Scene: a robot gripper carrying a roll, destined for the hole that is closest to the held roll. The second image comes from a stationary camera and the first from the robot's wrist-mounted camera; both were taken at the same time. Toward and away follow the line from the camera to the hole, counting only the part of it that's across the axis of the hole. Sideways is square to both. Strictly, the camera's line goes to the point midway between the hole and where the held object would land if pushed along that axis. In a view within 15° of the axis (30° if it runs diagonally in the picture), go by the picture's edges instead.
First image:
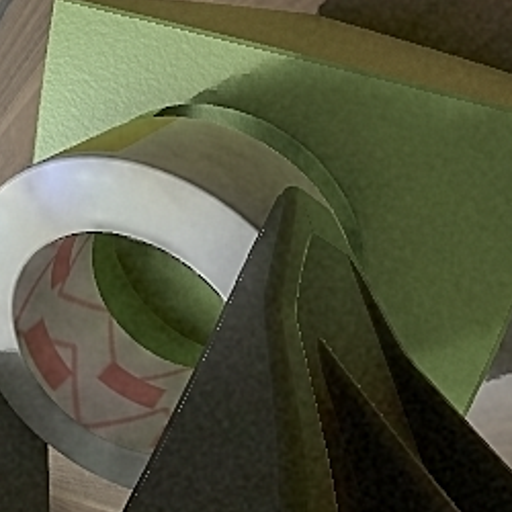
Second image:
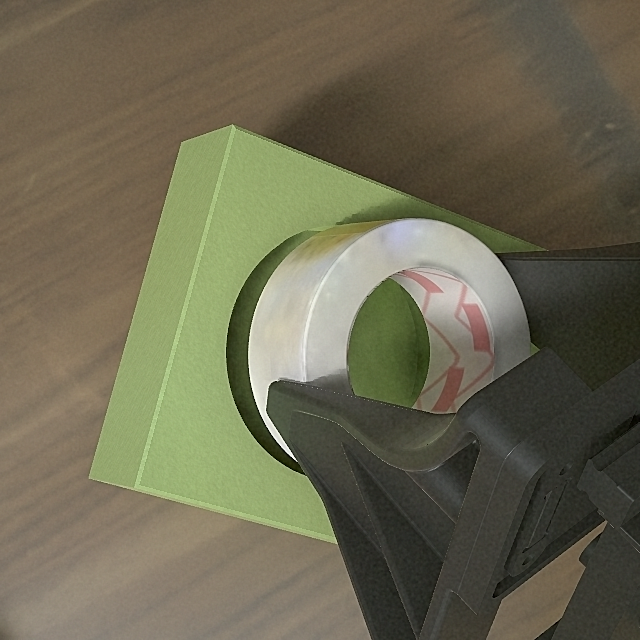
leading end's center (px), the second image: [361, 352]
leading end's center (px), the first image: [186, 280]
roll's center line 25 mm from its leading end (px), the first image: [131, 344]
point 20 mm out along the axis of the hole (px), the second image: [380, 352]
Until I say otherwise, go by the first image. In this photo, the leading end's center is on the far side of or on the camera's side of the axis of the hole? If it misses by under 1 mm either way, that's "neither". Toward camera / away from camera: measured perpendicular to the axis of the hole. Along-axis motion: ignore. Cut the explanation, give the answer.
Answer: neither
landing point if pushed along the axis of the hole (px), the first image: [206, 261]
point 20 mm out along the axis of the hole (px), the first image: [163, 301]
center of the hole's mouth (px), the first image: [205, 261]
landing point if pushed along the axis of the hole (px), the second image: [343, 352]
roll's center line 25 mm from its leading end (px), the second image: [416, 355]
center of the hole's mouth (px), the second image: [342, 352]
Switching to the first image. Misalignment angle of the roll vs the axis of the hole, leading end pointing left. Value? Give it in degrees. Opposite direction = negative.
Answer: 3
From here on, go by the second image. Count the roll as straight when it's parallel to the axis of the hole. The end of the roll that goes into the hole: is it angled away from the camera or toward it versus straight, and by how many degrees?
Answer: Toward the camera, 2°
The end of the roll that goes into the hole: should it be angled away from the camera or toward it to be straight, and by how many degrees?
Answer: Away from the camera, 2°
